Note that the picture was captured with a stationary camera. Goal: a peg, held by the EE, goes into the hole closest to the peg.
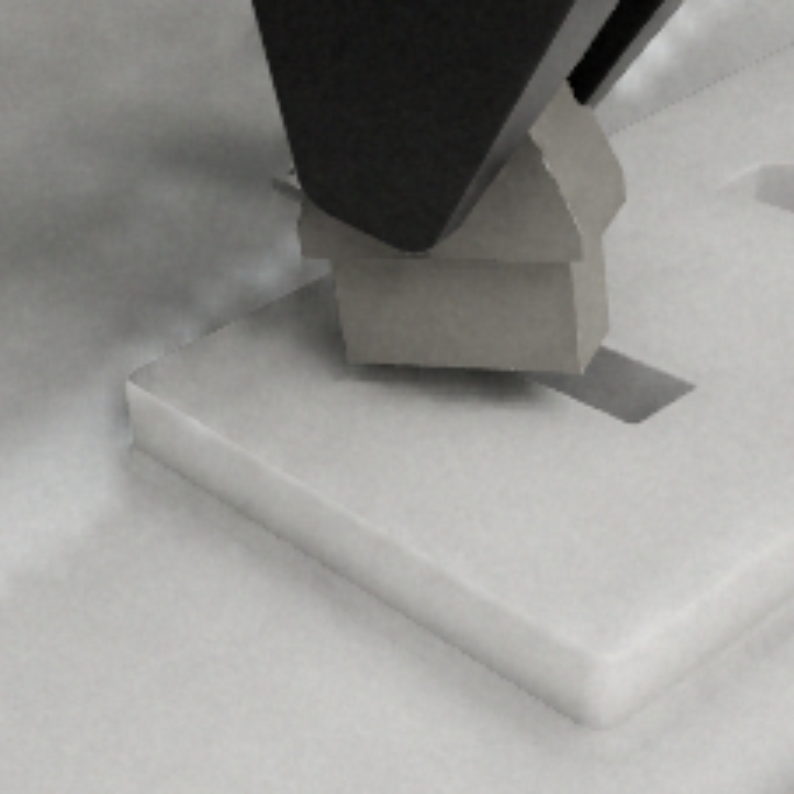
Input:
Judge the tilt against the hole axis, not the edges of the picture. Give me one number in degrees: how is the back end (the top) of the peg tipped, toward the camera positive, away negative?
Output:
-3°
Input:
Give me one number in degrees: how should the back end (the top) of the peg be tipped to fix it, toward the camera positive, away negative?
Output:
+3°
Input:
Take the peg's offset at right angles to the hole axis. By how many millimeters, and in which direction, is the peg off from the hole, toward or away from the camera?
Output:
5 mm toward the camera
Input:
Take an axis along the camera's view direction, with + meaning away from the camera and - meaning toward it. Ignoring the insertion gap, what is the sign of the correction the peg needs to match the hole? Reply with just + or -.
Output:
+
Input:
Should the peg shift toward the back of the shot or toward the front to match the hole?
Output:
Toward the back
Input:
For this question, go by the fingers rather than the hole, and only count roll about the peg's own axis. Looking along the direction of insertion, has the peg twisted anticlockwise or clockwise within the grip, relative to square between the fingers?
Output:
anticlockwise
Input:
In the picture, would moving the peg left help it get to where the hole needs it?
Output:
No
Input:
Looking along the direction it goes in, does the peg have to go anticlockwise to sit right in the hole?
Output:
No
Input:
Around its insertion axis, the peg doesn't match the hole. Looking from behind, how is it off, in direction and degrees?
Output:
Counter-clockwise by 22°
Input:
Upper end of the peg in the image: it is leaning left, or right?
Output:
left
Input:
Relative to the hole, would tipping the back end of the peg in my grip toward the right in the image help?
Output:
Yes
